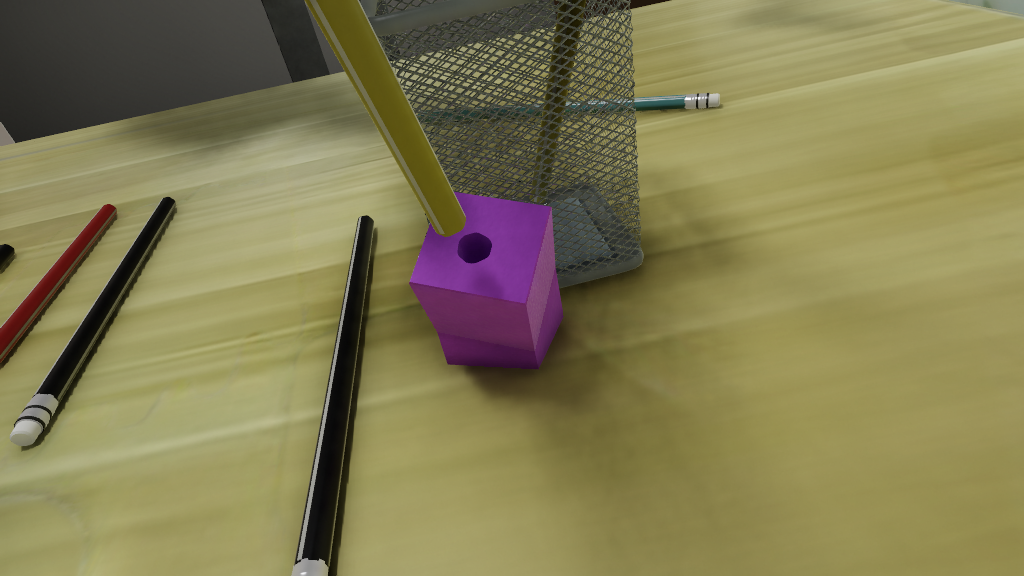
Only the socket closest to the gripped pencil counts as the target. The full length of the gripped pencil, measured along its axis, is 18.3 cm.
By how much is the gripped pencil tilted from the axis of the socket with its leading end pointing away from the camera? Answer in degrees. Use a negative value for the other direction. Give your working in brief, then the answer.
If it were straight, the gripped pencil would be seen about 34° from end-on
It's seen about 50° from end-on
Its rear end leans 50 - 34 = 16° away from the camera, so its leading end points toward the camera
Answer: -16

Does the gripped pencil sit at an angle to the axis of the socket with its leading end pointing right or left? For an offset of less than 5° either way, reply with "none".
right

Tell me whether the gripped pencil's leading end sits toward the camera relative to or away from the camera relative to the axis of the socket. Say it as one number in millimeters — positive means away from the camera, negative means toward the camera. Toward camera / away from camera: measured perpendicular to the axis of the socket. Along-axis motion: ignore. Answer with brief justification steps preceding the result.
Leading end at [450, 224], socket at [474, 247]
Gap along the axis ≈ 13.9 mm
Pushed straight in, it lands at [461, 254]
Its miss has a component of 1.9 px toward the camera
Scale that way ≈ 3.47 px/mm
Offset = 1.9 / 3.47 = 0.5 mm
Answer: -0.5
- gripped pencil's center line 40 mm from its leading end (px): [368, 69]
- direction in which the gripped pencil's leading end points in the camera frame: [0.28, 0.60, 0.75]
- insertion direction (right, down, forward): [0.10, 0.43, 0.90]
